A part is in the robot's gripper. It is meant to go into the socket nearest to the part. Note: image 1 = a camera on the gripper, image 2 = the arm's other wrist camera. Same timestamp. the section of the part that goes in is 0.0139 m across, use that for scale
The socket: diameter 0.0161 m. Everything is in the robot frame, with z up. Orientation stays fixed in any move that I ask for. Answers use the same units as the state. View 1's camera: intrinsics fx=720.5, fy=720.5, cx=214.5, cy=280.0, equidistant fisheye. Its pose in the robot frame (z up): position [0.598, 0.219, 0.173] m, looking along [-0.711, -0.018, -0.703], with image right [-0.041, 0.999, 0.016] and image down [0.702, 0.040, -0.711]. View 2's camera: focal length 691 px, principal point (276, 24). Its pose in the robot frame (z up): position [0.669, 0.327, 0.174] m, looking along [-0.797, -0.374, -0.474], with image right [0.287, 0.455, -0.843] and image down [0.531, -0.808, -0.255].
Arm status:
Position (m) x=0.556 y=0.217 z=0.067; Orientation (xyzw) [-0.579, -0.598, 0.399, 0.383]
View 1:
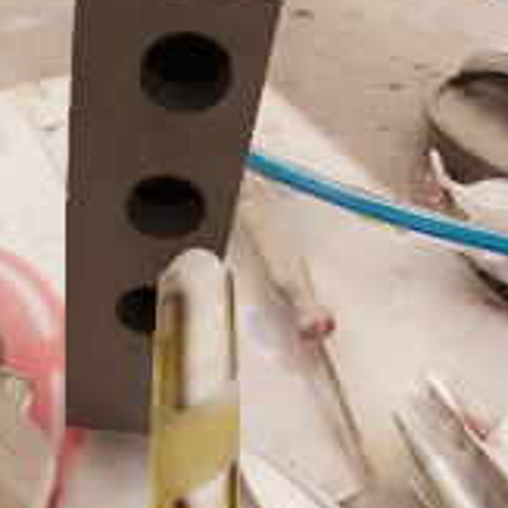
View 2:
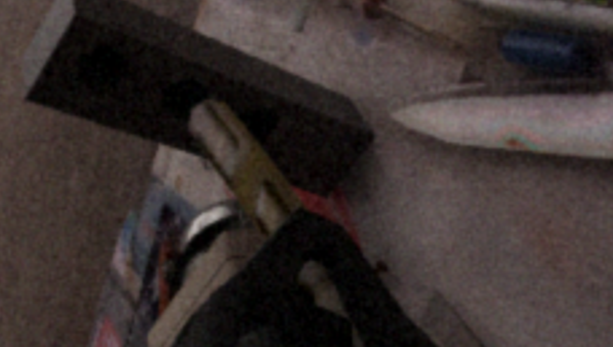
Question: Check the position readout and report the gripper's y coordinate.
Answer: 0.217 m

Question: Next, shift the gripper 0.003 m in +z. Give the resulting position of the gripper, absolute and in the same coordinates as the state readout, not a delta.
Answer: x=0.556 y=0.217 z=0.070

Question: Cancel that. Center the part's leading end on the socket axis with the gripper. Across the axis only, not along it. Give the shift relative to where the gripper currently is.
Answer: x=0.000 y=-0.006 z=0.000
